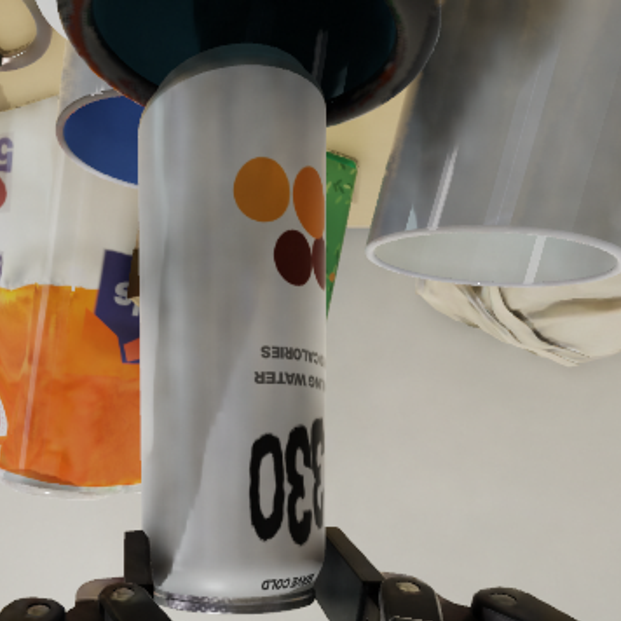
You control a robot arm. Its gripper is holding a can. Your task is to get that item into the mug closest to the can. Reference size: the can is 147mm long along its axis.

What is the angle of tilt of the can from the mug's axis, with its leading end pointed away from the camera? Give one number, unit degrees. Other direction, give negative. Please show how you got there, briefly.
If it were straight, the can would be seen about 67° from end-on
It's seen about 56° from end-on
Its rear end leans 67 - 56 = 11° nearer to the camera, so its leading end points further from the camera
Final answer: 11
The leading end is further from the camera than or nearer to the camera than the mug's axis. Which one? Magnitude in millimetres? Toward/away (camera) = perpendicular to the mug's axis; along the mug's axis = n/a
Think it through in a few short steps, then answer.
Leading end at [229, 102], mug at [235, 52]
Gap along the axis ≈ 11.0 mm
Pushed straight in, it lands at [236, 60]
Its miss has a component of 7.2 px further from the camera
Scale that way ≈ 1.96 px/mm
Offset = 7.2 / 1.96 = 3.7 mm
Final answer: Further, 3.7 mm
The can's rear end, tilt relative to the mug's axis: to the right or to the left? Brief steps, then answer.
Leading end at [229, 102]
50 mm back along its center line: [232, 272]
If it were straight, that would be at [200, 279]
The difference has a component of 30.2 px to the right
At about 3.28 px/mm, that's 30.2 / 3.28 = 9.2 mm
Its rear end leans asin(9.2 / 50) = 11° that way, so its leading end points to the left
Final answer: Right
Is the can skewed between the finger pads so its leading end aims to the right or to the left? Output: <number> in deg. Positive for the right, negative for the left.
-1
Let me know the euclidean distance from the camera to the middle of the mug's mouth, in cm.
20.8 cm
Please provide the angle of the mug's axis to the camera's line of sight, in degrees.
64 degrees
